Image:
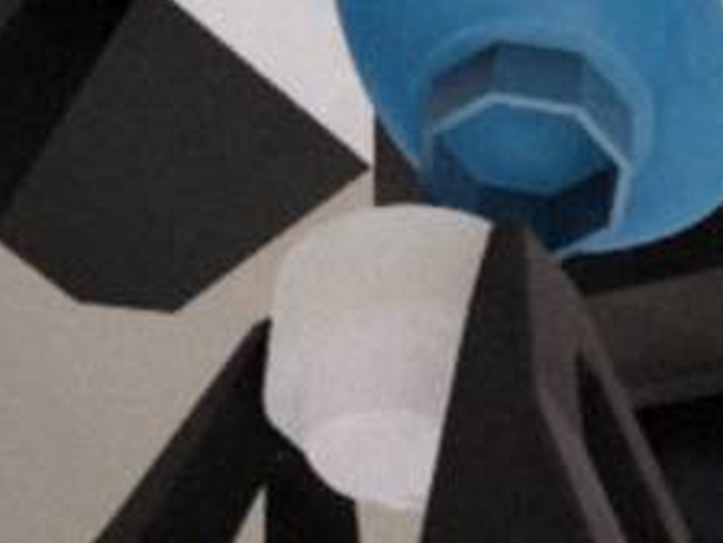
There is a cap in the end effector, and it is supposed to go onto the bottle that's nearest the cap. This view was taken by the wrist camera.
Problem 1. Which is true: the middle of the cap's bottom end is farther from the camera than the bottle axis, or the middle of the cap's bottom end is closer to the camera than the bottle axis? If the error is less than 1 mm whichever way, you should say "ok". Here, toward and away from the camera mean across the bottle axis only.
Farther

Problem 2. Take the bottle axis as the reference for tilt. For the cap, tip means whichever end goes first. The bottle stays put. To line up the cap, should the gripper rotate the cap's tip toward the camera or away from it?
Rotate the tip 7° away from the camera.

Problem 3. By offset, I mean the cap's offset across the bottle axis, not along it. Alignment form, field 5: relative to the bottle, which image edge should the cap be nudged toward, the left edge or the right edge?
Right edge

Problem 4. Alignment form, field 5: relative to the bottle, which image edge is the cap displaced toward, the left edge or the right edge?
Left edge

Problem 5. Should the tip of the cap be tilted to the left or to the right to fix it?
The tip should be tilted to the right.

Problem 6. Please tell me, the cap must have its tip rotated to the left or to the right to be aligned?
To the right.
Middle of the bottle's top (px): [521, 181]
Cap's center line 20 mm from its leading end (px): [413, 458]
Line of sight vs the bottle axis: 41°
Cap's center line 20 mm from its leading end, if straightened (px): [382, 439]
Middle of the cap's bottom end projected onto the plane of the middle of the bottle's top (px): [418, 240]
